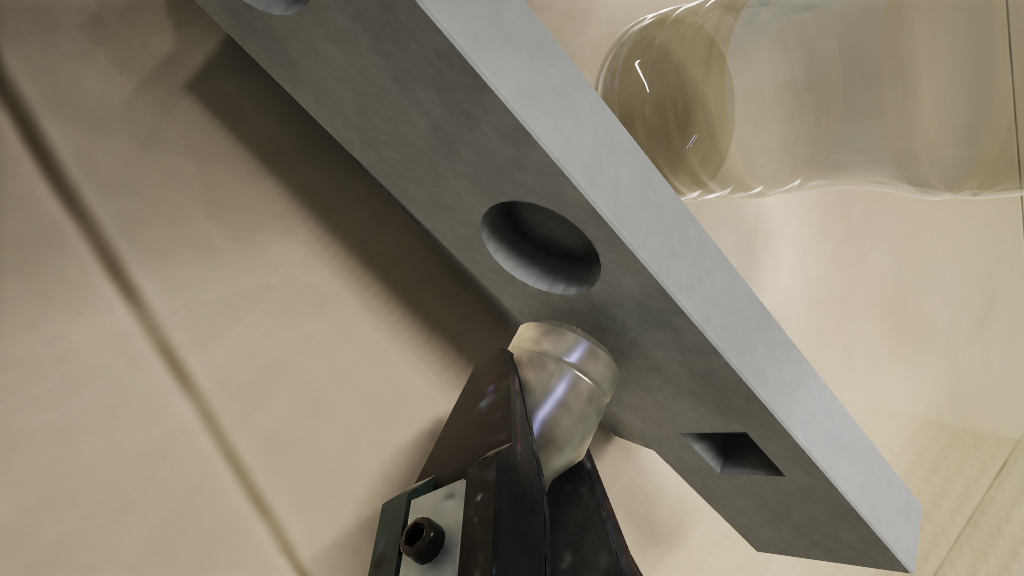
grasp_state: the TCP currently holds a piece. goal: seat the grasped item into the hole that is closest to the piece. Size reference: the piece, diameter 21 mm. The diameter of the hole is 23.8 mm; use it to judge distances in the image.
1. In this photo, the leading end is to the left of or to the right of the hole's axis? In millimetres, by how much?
right, 14 mm

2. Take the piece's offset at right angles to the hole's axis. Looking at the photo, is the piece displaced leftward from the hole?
No

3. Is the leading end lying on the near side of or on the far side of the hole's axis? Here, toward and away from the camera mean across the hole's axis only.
far side

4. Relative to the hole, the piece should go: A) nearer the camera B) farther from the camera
A

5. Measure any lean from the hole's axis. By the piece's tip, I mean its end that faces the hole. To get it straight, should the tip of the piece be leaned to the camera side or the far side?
Lean it 7° to the far side.

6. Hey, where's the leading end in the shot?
(572, 345)

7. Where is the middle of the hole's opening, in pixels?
(539, 250)

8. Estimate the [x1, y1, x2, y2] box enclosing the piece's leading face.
[524, 314, 621, 374]

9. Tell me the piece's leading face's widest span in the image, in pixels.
106 px

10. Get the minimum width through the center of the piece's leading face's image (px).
40 px

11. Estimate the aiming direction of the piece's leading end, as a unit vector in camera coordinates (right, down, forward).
[0.45, -0.79, 0.41]

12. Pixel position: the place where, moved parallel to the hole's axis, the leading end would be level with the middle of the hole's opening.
(585, 317)

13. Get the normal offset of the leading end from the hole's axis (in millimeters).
19 mm
